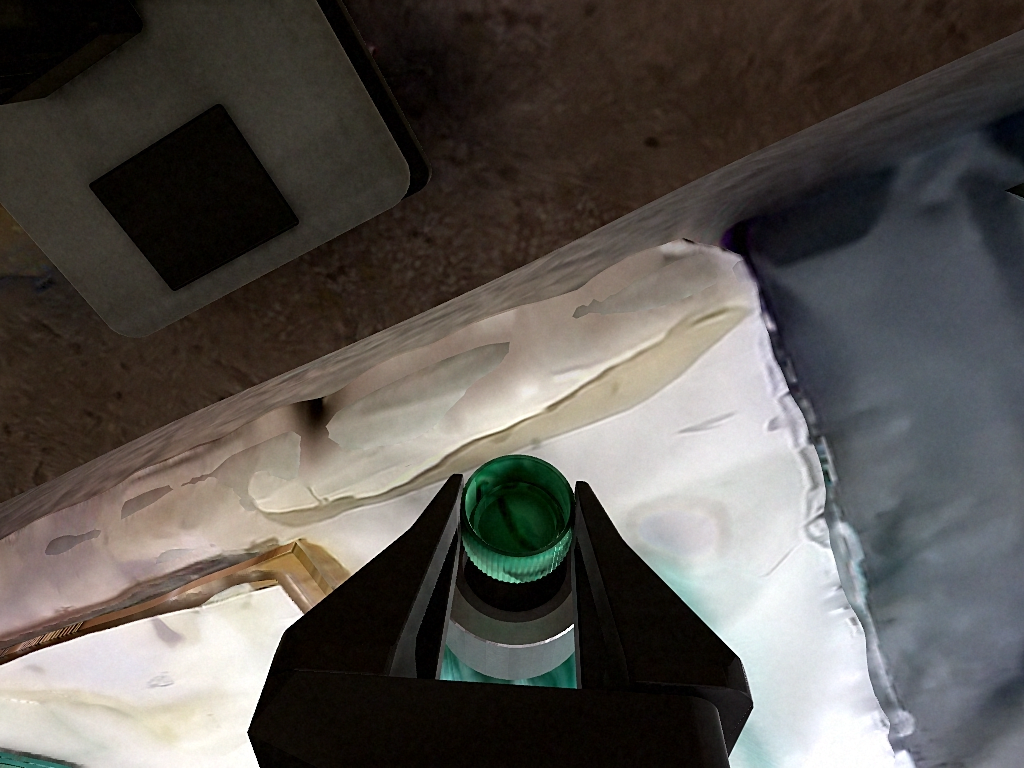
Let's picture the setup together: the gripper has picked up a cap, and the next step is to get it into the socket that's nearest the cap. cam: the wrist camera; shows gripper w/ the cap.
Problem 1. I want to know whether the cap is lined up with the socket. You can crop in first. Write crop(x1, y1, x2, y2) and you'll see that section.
crop(370, 440, 600, 670)
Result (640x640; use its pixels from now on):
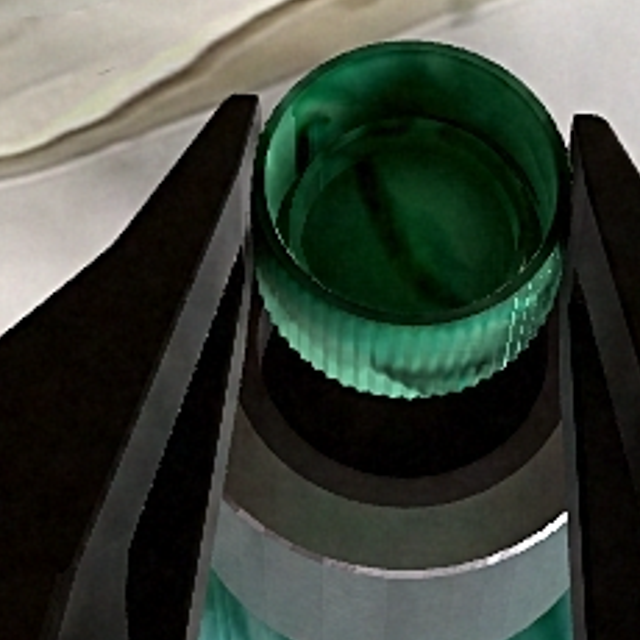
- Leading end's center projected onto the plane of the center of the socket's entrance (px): (400, 359)
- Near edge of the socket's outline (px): (394, 477)
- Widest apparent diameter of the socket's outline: 291 px
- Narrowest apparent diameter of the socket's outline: 265 px
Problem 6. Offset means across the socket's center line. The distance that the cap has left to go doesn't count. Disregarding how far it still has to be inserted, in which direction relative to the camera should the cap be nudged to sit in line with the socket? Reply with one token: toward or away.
away
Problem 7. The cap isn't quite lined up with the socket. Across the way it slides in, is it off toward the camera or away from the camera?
toward
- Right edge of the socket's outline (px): (548, 346)
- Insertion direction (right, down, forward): [-0.03, 0.69, 0.72]
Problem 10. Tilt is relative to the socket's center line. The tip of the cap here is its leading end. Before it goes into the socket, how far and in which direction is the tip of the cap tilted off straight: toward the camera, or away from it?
5° away from the camera
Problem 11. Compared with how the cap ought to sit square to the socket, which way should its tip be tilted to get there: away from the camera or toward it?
Toward it
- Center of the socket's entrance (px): (403, 336)
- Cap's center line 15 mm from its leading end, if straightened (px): (412, 173)
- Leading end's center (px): (407, 253)
